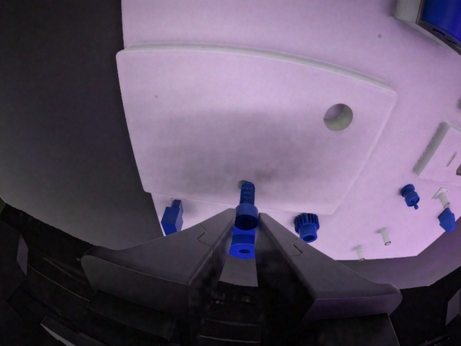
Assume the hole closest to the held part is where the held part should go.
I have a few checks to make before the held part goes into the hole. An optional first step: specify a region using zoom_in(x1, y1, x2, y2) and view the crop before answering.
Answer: zoom_in(180, 160, 280, 260)
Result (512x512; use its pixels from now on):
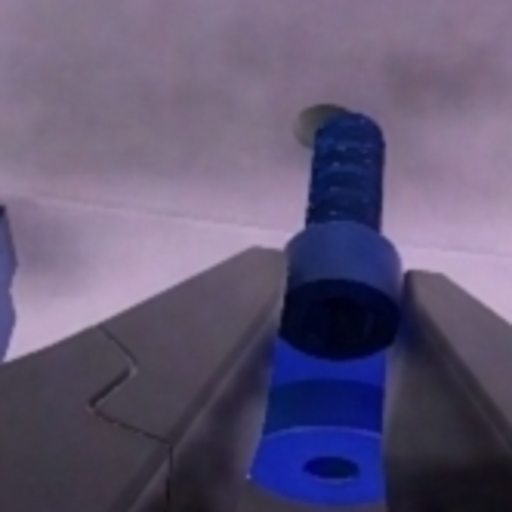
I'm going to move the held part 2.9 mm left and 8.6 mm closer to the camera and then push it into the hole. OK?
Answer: Not yet. That move goes the wrong way. Tilt the held part's rear end 7° farther from the camera, pivoting on its leading end. Shift the held part 2.9 mm left and 8.6 mm farther from the camera. Then push it straight in.
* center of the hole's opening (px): (327, 130)
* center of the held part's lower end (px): (350, 139)
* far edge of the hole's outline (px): (326, 153)
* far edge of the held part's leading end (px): (348, 166)
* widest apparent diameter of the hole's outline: 70 px
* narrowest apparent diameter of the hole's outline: 48 px
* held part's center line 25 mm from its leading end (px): (342, 296)
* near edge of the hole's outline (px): (328, 105)
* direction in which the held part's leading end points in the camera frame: [0.09, -0.58, 0.81]
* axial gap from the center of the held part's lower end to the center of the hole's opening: 9.5 mm
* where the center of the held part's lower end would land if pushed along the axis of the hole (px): (352, 83)
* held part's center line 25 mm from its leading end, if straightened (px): (339, 315)
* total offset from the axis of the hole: 9.1 mm
